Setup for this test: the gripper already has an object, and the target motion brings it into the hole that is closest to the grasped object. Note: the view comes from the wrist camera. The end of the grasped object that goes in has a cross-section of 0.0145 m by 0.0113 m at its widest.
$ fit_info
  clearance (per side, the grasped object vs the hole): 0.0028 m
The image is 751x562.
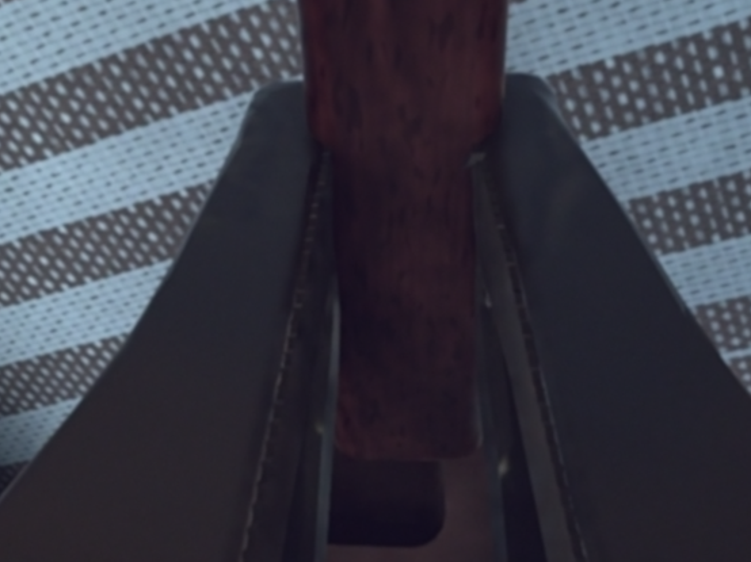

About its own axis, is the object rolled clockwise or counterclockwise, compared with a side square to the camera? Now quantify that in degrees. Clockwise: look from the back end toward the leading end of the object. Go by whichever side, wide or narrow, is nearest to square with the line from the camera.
0°
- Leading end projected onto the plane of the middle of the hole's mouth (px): (407, 480)
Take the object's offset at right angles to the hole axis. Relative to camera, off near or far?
Near
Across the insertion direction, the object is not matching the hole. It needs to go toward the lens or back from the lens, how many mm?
Back from the lens, 0.8 mm.
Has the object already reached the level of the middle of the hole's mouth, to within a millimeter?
No
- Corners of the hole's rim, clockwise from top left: (263, 409), (442, 413), (446, 549), (247, 541)
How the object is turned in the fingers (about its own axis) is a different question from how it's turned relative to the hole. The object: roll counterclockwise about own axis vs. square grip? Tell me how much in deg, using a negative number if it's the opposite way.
0
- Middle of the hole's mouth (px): (349, 475)
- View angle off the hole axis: 35°
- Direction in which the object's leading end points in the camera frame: [0.09, 0.65, 0.76]
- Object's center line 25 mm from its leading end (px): (405, 272)
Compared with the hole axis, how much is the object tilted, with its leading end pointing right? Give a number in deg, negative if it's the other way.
1
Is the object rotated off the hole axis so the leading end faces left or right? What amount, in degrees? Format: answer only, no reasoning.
1° right
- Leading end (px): (406, 418)
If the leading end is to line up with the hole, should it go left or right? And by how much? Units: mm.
6.1 mm left
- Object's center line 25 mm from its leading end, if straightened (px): (406, 235)
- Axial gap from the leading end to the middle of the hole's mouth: 10.5 mm
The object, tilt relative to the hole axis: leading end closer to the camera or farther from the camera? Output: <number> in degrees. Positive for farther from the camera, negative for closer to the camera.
10
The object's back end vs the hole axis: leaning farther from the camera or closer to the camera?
Closer
